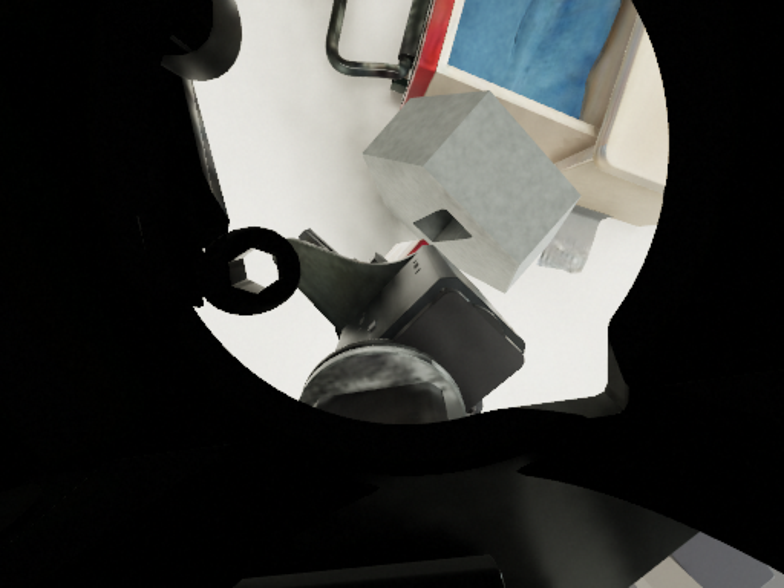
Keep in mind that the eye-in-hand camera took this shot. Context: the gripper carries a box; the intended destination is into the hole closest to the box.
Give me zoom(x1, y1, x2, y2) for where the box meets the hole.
zoom(320, 130, 480, 290)
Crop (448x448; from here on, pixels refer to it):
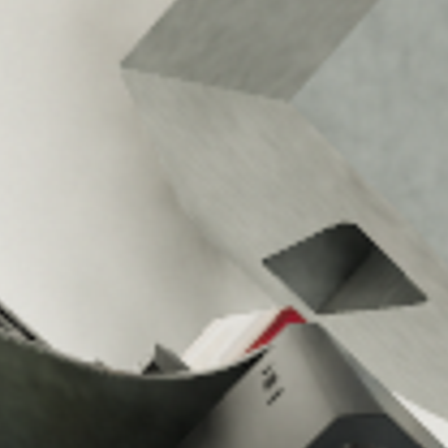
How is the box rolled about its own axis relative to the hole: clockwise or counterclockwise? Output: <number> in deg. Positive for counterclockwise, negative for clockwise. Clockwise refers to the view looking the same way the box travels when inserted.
-0.8
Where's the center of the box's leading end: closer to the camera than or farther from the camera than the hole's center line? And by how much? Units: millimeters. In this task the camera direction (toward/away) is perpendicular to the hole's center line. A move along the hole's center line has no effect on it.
Can't tell exactly from this view: somewhere between 12.0 mm closer and 5.0 mm farther. A closer look or another angle would help.
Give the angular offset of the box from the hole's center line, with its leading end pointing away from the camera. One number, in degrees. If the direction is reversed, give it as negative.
0.7
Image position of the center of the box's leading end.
(274, 336)
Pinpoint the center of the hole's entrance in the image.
(330, 277)
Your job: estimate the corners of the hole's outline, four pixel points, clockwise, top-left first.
(259, 261), (348, 217), (434, 302), (318, 317)
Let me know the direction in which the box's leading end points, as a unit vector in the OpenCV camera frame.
[0.67, -0.75, 0.01]
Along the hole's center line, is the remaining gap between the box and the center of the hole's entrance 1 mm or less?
No
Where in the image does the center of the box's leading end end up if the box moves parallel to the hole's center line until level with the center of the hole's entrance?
(331, 271)
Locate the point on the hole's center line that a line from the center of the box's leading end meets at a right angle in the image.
(274, 340)
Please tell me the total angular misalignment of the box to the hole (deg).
0.8 degrees
